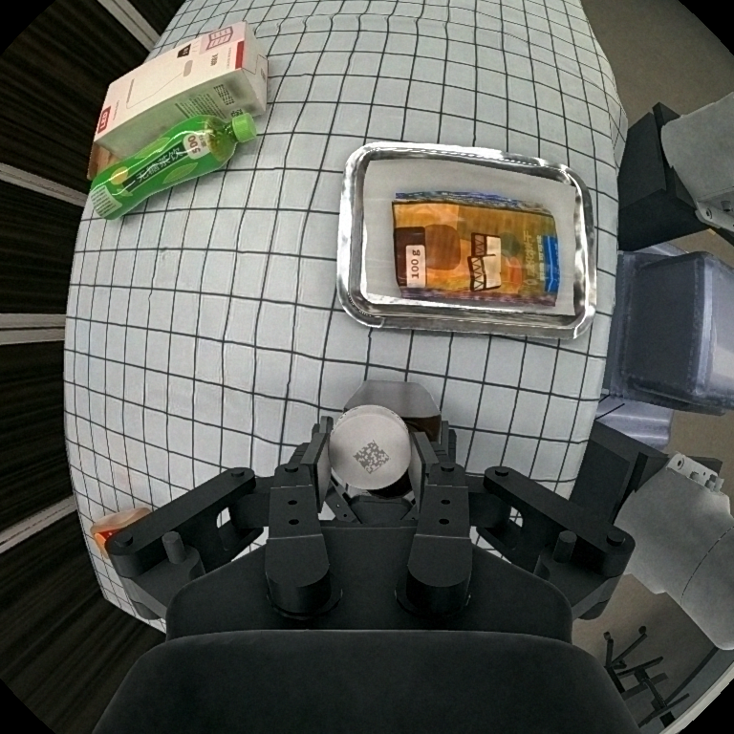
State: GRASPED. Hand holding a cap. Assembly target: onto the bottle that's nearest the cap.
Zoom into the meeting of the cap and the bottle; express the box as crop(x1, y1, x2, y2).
crop(250, 320, 480, 550)
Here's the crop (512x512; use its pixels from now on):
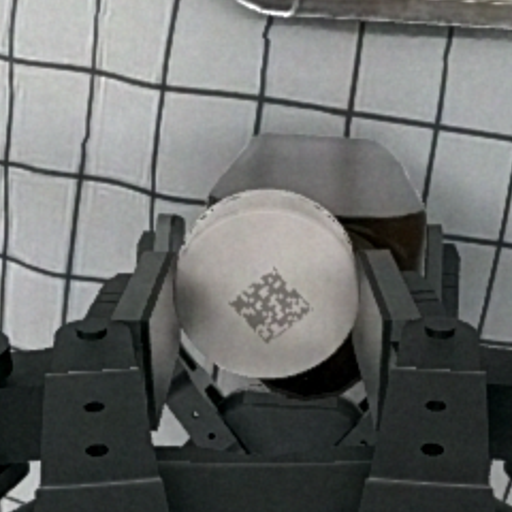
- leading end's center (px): (266, 275)
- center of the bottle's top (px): (310, 339)
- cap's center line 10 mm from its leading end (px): (266, 292)
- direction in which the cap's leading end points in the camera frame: [0.02, -0.12, 0.99]
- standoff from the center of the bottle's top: 0.0054 m
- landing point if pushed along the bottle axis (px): (268, 267)
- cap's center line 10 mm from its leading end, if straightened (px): (263, 291)
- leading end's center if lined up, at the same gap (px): (310, 349)

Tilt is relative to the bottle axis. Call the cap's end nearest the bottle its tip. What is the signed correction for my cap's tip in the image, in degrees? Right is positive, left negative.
3°

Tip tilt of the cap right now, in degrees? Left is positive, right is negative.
+3°

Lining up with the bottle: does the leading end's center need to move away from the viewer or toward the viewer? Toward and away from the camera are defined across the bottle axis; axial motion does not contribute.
away

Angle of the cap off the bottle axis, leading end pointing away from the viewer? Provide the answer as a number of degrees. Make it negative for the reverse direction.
-1

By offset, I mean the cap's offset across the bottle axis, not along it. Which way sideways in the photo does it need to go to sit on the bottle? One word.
right

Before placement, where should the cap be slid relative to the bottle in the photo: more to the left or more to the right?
It should be slid more to the right.
